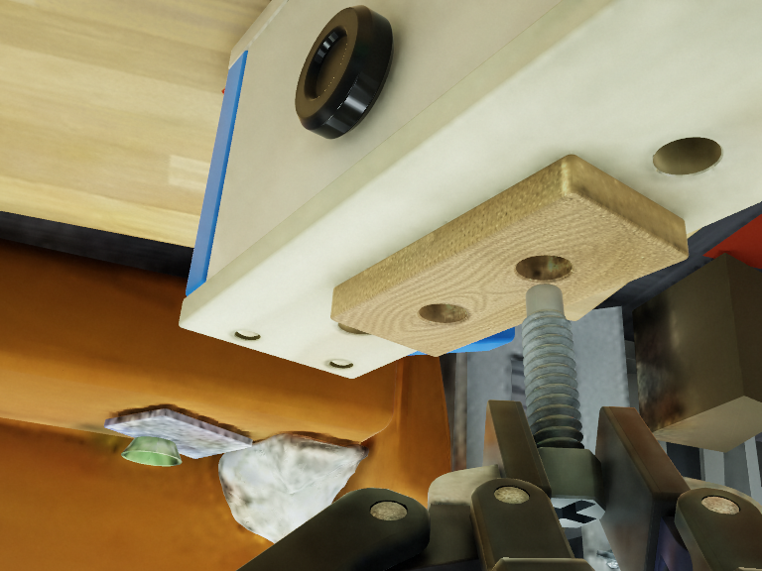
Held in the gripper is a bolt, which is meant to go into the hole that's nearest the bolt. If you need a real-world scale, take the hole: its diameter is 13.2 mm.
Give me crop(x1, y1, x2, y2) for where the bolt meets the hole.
crop(410, 200, 660, 450)
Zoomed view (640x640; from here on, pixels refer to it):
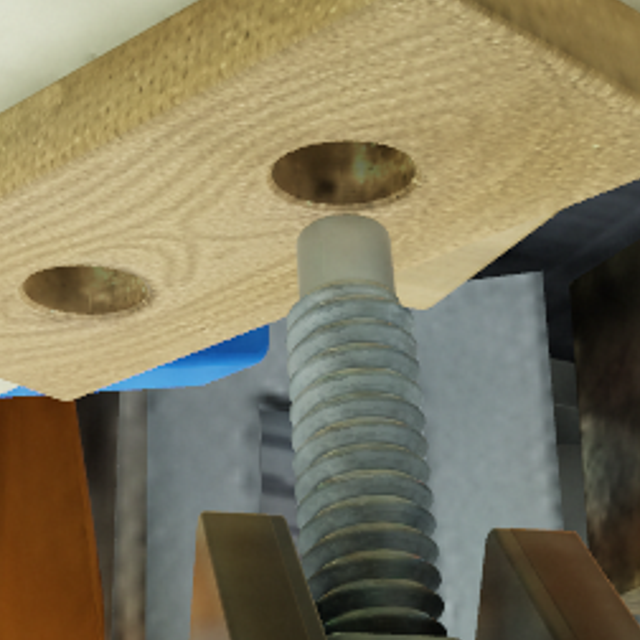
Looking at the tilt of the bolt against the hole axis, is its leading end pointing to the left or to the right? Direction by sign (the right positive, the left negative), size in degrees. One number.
-2
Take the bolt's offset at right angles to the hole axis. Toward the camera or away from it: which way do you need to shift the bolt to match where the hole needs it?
Away
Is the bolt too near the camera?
Yes
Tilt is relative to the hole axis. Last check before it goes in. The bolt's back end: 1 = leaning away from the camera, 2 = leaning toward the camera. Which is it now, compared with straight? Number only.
2
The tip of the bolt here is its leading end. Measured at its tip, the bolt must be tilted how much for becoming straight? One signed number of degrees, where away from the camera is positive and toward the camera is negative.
-8°
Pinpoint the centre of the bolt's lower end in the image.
[342, 237]
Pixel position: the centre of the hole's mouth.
[343, 177]
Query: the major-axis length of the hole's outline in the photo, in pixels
145
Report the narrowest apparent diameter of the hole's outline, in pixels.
66
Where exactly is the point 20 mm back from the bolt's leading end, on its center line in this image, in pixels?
[358, 430]
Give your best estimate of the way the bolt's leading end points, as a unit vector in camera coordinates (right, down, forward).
[0.05, -0.82, 0.57]
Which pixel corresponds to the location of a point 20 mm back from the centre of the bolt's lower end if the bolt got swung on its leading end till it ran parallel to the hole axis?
[348, 445]
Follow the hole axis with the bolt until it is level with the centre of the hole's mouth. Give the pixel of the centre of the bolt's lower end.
[340, 168]
